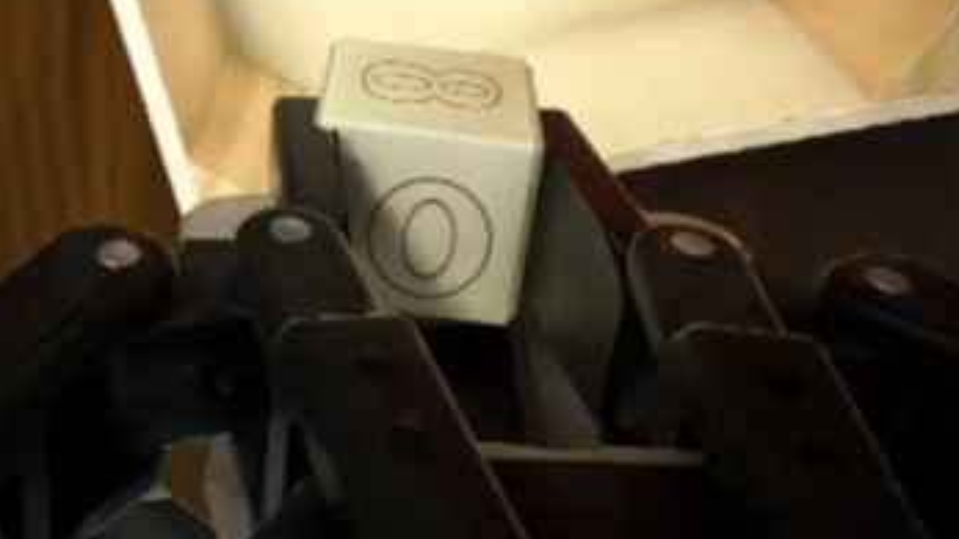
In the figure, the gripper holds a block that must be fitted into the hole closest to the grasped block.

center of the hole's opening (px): (409, 387)
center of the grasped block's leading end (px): (408, 258)
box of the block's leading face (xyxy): [299, 197, 515, 331]
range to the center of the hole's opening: 19.7 cm
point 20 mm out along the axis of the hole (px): (391, 280)
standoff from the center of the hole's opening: 24 mm
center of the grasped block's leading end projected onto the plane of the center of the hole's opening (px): (429, 386)

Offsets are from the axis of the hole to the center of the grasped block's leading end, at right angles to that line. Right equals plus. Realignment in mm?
-3 mm

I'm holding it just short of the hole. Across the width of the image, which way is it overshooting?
To the right.

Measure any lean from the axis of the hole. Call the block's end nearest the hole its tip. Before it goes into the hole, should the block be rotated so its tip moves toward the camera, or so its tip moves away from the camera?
It should be rotated so its tip moves toward the camera.

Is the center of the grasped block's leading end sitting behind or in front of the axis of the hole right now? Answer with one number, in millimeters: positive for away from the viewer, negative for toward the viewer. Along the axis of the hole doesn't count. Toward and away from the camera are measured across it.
0

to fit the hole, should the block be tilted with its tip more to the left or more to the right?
right

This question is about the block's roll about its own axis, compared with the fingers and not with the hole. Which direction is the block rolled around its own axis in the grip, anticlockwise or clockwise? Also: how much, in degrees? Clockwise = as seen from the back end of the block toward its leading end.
9.7° clockwise

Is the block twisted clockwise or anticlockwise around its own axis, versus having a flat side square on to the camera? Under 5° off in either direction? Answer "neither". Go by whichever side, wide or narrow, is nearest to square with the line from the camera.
neither

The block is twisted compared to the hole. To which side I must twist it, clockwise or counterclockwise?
Counterclockwise

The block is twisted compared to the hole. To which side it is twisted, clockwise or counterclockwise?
Clockwise
